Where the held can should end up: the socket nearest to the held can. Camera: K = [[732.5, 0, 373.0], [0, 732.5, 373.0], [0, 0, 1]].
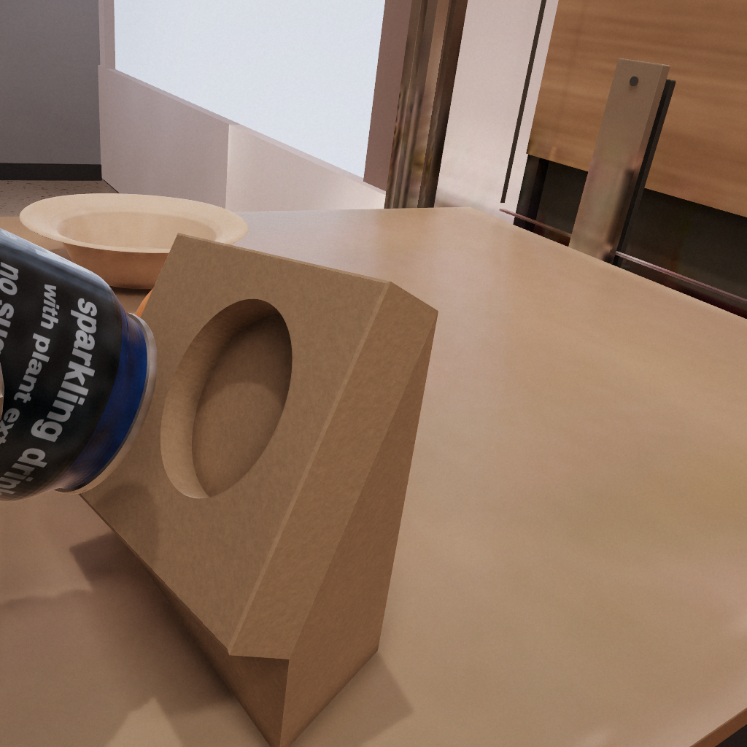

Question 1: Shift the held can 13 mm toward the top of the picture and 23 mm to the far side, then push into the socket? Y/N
No. That move goes the wrong way. Tilt the held can's rear end 4° to the far side, pivoting on its leading end. Move the held can 13 mm toward the top of the picture and 23 mm to the near side. Then guide it straight in.
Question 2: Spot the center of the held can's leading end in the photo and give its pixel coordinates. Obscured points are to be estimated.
(98, 402)
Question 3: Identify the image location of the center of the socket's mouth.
(221, 395)
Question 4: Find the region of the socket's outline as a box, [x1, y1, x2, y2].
[160, 298, 291, 497]
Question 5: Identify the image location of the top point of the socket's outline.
(256, 299)
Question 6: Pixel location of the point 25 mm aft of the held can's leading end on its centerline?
(15, 373)
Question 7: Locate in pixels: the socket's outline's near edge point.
(282, 413)
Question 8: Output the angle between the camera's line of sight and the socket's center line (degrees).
57°
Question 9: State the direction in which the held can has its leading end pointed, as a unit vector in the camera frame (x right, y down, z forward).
[0.60, 0.33, 0.73]
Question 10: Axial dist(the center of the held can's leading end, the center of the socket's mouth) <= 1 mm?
No
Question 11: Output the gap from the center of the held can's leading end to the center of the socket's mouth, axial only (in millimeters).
24 mm
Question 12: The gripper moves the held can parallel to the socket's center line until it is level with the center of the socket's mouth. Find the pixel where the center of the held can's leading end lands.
(168, 423)
